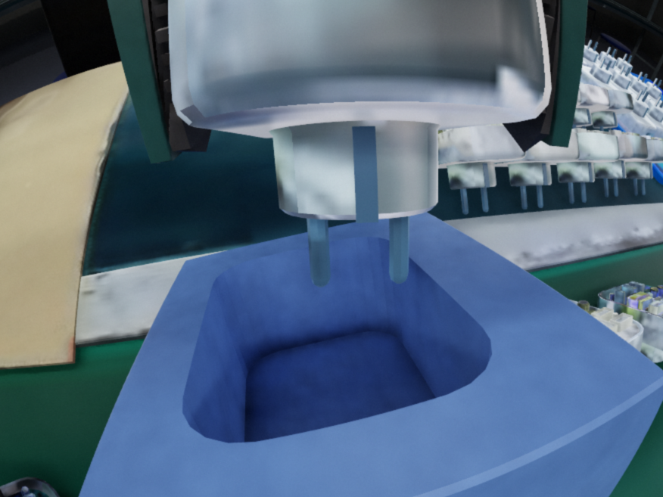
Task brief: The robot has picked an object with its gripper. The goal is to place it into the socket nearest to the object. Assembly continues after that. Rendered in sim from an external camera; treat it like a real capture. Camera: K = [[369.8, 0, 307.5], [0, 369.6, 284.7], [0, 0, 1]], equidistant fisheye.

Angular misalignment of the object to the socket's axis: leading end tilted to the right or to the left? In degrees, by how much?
7.1° left
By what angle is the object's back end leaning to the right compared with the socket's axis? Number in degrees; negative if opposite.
7.1
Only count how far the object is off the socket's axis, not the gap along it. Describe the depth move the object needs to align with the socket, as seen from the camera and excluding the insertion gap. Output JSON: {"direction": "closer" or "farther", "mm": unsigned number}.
{"direction": "closer", "mm": 1.5}
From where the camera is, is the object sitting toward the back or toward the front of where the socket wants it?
back
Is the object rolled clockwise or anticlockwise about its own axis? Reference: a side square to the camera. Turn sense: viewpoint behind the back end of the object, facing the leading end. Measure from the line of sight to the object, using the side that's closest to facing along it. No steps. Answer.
Anticlockwise
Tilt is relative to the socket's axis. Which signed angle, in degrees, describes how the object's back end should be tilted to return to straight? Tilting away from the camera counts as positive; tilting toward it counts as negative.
-4.1°
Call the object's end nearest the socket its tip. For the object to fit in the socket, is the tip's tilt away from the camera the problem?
No
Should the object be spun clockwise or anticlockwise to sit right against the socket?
anticlockwise
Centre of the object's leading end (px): (360, 284)
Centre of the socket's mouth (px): (316, 300)
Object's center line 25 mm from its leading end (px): (357, 179)
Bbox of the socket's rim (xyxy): [170, 231, 522, 454]
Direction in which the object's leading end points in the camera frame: [0.06, 0.93, 0.35]
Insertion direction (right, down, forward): [0.19, 0.89, 0.41]
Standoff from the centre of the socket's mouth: 1.7 mm
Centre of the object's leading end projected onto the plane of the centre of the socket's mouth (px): (361, 290)
